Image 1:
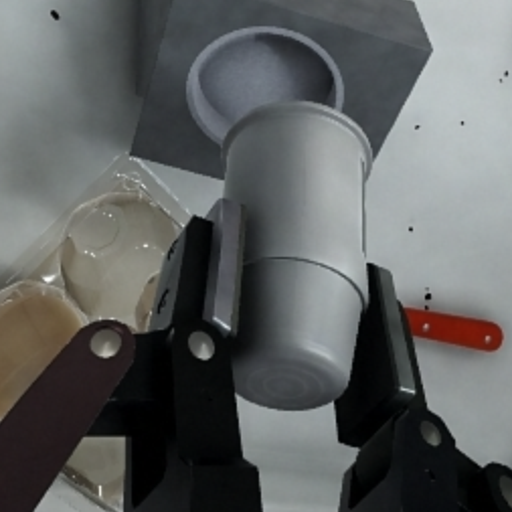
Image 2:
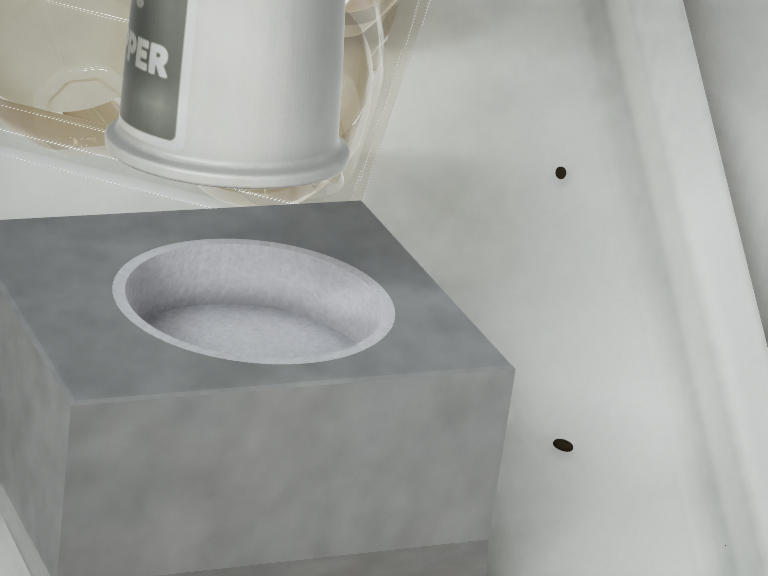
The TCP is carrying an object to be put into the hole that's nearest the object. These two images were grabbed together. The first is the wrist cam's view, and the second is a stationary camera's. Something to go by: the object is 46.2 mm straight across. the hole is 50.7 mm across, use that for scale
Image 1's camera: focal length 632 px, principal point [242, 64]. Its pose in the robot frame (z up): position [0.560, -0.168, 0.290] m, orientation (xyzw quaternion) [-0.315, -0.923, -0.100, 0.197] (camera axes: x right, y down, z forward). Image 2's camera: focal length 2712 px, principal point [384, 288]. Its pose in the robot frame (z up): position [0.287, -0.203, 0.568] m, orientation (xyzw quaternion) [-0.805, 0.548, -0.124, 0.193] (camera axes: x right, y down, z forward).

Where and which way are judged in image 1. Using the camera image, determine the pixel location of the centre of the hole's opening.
[264, 96]

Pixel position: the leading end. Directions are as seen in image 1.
[295, 155]

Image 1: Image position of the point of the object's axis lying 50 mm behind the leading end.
[288, 300]

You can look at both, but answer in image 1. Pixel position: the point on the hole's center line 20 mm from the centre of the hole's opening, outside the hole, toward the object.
[262, 130]

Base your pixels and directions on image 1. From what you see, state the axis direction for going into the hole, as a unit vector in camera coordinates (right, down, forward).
[0.06, -0.52, 0.85]

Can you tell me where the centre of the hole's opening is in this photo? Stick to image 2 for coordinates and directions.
[254, 298]

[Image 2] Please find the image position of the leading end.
[226, 154]

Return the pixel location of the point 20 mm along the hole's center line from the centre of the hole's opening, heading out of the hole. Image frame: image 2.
[264, 205]

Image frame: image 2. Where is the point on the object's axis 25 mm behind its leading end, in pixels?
[236, 24]

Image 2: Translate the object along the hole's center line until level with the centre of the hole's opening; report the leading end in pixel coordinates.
[210, 309]

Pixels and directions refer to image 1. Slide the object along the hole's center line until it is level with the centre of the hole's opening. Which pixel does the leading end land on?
[294, 96]

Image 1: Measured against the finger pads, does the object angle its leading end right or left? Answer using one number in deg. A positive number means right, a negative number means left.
0

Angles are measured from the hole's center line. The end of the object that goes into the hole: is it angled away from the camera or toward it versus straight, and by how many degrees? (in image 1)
Toward the camera, 6°

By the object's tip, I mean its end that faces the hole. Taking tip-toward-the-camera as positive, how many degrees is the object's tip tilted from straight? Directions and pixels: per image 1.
6 degrees

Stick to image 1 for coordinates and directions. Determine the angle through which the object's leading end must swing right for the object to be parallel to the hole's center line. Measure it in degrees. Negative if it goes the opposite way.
-3

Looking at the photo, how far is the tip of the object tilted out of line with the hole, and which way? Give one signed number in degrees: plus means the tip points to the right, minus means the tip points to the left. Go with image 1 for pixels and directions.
3°

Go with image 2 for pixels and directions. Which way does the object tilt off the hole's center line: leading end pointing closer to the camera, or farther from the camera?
Closer

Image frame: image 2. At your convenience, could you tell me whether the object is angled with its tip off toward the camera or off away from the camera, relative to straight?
Toward

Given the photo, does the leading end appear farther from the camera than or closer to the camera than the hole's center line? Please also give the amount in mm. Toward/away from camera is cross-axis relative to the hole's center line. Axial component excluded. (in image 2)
Closer, 6.9 mm

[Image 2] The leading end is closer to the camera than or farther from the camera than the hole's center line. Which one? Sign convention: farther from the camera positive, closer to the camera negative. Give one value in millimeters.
-6.9
